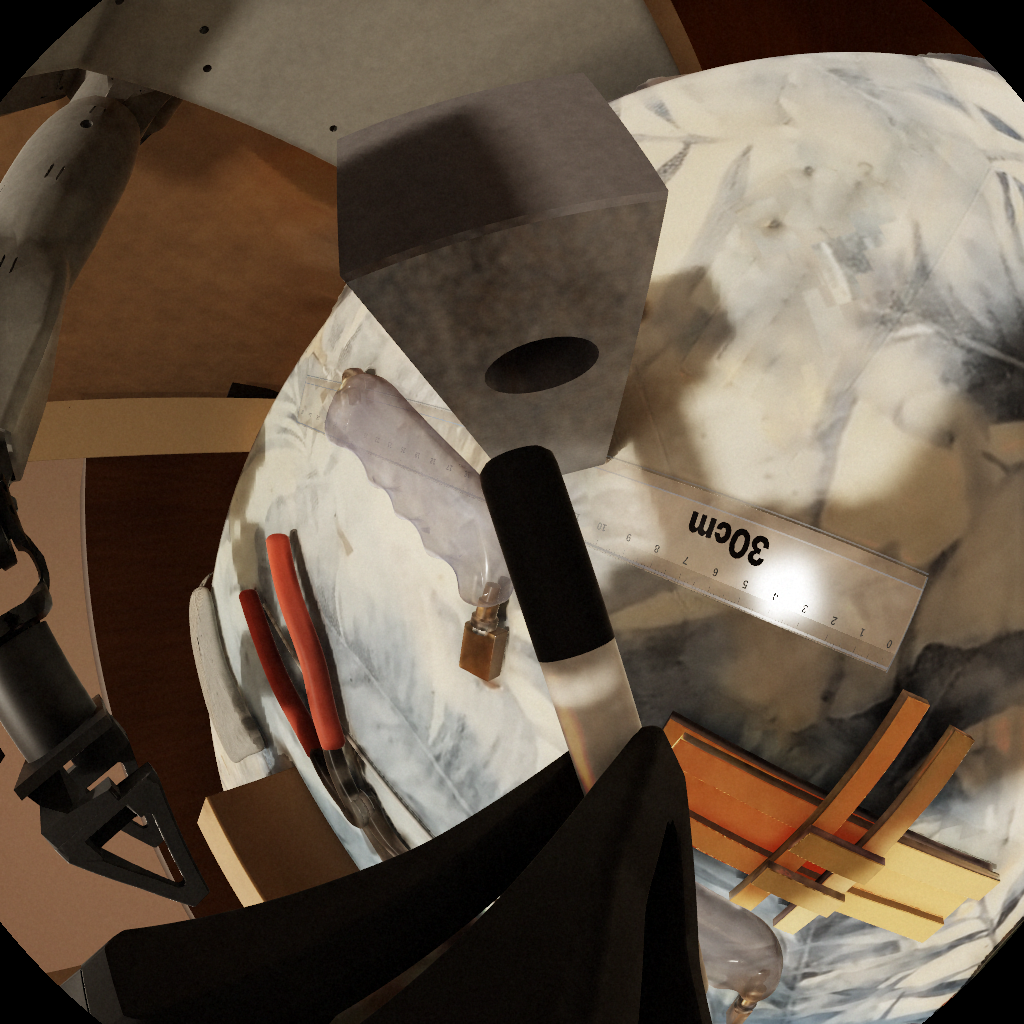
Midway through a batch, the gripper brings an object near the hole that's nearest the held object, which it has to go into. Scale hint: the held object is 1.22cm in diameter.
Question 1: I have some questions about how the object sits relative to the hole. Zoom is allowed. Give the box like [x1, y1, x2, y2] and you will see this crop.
[190, 270, 750, 830]
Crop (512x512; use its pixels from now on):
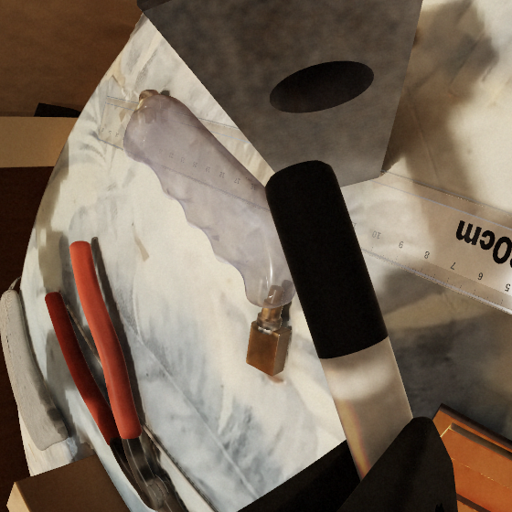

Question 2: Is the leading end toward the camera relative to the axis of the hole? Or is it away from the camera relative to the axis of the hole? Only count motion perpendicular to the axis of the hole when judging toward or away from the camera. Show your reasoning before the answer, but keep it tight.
Leading end at [296, 171], hole at [322, 89]
Gap along the axis ≈ 11.5 mm
Pushed straight in, it lands at [281, 111]
Its miss has a component of 10.8 px away from the camera
Scale that way ≈ 2.38 px/mm
Offset = 10.8 / 2.38 = 4.5 mm
Answer: Away

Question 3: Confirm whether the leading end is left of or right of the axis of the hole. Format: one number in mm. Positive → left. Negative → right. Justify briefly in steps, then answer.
Leading end at [296, 171], hole at [322, 89]
Gap along the axis ≈ 11.5 mm
Pushed straight in, it lands at [281, 111]
Its miss has a component of 45.3 px left
Scale that way ≈ 5.84 px/mm
Offset = 45.3 / 5.84 = 7.8 mm
Answer: 7.8

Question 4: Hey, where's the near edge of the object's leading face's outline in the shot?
[291, 162]

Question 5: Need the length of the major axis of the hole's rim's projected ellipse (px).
108 px

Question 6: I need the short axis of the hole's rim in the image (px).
45 px

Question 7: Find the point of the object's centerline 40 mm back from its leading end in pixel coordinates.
[369, 397]

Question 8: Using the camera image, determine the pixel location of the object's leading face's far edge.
[299, 179]

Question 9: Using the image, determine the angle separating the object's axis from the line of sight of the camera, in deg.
75 degrees

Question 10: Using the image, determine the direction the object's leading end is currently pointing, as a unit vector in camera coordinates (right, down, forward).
[-0.31, -0.94, 0.15]

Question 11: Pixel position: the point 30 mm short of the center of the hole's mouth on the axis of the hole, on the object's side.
[369, 267]

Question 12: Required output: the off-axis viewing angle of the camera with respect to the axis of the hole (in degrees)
65 degrees
